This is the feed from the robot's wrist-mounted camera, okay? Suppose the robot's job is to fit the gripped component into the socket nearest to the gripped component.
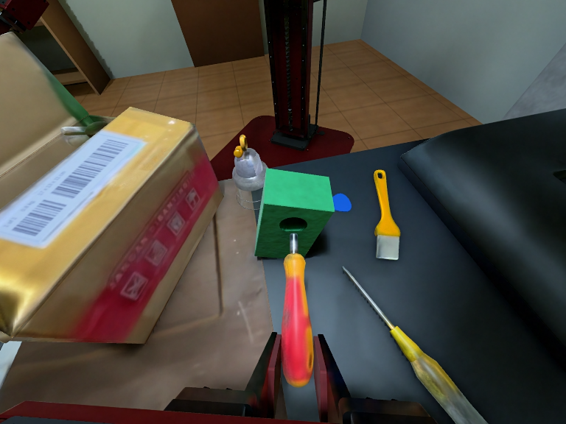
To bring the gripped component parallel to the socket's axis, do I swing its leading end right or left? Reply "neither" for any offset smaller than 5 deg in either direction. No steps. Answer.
neither

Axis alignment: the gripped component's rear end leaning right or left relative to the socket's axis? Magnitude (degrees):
0.0 deg

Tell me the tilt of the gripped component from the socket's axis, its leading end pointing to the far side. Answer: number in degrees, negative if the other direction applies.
-12.6

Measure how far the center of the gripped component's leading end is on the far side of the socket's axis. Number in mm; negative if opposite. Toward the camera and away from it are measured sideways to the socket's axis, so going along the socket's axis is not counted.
2.2
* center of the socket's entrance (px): [293, 225]
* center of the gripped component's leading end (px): [293, 234]
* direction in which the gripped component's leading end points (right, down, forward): [-0.01, -0.92, 0.39]
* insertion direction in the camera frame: [0.01, -0.81, 0.58]
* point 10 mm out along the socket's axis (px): [293, 236]
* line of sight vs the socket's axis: 58.0 deg
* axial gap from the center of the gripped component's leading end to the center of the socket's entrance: 6.9 mm
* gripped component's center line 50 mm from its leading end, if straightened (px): [295, 301]
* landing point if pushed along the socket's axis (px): [293, 226]
